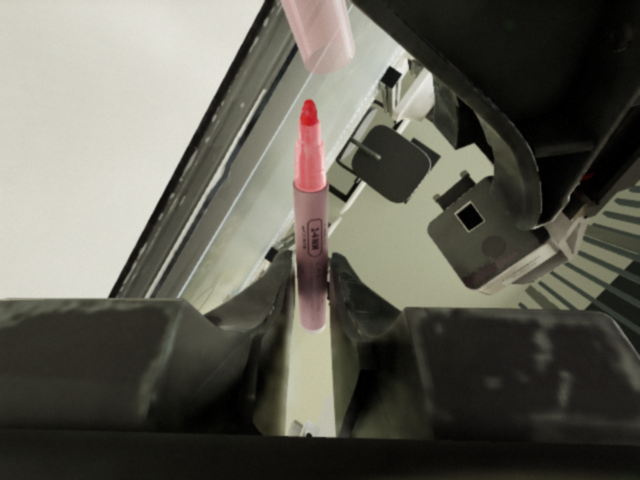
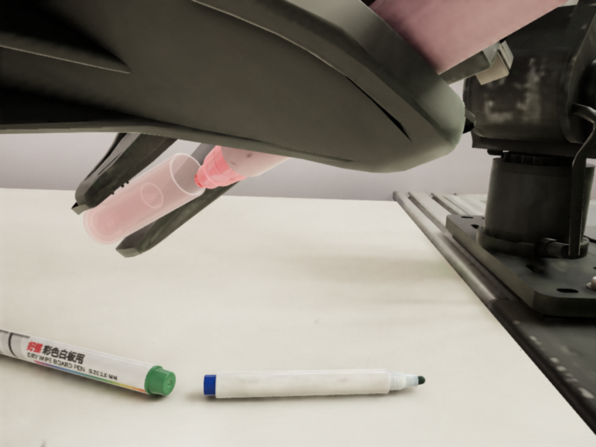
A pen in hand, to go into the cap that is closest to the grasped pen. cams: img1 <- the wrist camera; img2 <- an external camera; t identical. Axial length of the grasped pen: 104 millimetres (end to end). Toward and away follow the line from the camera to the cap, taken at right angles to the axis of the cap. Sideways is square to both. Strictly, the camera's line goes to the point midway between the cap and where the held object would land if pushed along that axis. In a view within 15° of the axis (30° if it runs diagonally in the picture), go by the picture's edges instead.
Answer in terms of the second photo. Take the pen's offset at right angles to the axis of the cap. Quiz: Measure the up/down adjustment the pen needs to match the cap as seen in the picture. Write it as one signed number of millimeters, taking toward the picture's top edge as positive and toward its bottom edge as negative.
+2.9 mm
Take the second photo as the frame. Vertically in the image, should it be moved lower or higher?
Higher
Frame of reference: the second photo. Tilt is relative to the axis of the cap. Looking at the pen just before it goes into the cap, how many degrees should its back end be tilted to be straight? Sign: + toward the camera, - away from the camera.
-23.1°
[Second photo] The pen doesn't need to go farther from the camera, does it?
Yes, it does.
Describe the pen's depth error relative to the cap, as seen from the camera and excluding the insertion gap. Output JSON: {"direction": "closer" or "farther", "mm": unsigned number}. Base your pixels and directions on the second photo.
{"direction": "closer", "mm": 7.7}
